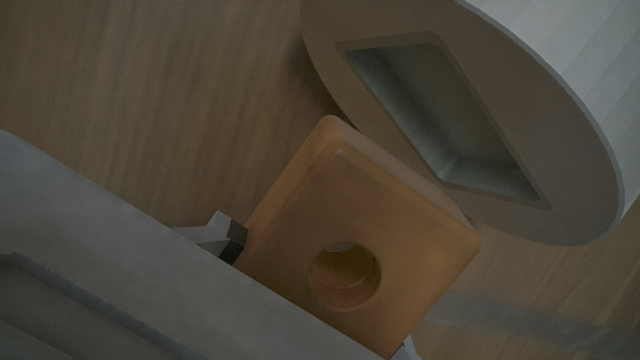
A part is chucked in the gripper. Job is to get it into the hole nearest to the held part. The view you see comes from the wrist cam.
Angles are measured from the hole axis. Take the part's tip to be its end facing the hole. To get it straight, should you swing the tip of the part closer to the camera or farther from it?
farther
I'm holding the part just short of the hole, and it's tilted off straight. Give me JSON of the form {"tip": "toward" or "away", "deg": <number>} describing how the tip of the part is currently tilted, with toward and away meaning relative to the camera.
{"tip": "toward", "deg": 27}
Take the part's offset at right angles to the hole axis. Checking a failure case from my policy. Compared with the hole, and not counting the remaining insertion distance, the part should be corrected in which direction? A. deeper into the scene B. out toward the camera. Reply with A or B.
B
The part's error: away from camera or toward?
Away from the camera.
